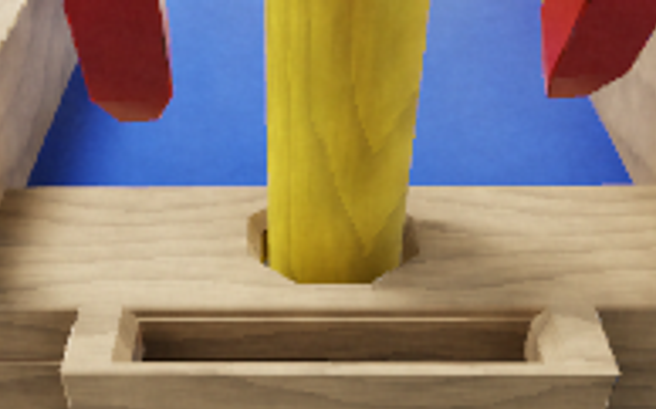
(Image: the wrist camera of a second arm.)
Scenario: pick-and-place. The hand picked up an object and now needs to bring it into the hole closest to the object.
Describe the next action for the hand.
Swing the object's top 4° left and 30° to the far side, pivoting on its lower end. Roll it 5° clockwise, as seen from its top. Then guide it straight in.
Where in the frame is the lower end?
(352, 92)
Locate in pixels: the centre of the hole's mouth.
(336, 332)
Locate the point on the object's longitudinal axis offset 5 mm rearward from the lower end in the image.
(359, 51)
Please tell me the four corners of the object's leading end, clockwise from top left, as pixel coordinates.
(111, 82), (586, 56), (593, 102), (113, 129)
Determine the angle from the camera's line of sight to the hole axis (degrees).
53
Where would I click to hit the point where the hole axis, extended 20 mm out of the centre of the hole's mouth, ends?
(345, 162)
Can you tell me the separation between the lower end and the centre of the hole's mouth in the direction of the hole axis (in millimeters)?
26.4
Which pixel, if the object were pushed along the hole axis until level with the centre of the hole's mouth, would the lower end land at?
(338, 332)
